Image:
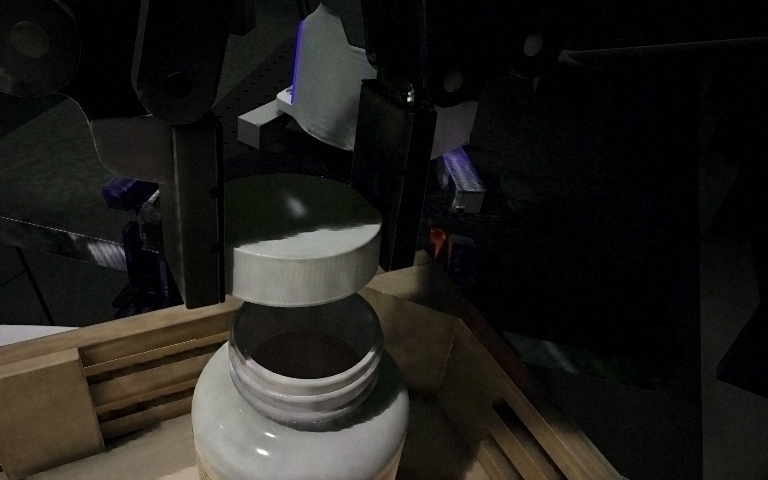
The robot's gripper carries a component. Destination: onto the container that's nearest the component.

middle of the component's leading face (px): (289,254)
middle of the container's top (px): (307,325)
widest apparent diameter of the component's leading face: 183 px
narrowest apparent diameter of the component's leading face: 94 px
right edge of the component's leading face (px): (378,258)
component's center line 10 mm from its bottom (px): (291,214)
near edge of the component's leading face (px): (285,308)
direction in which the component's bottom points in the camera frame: [-0.11, 0.87, 0.49]
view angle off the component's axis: 59°
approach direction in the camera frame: [-0.12, 0.80, 0.59]
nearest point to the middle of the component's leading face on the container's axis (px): (310,268)
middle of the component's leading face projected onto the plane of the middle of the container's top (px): (287,311)
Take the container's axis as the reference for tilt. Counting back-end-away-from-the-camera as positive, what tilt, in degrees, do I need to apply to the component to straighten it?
-7 degrees
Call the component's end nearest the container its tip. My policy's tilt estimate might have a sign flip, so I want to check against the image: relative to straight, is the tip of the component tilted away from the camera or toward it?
The tip is tilted toward the camera.
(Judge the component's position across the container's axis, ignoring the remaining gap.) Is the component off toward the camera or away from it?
away
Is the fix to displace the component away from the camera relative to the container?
No
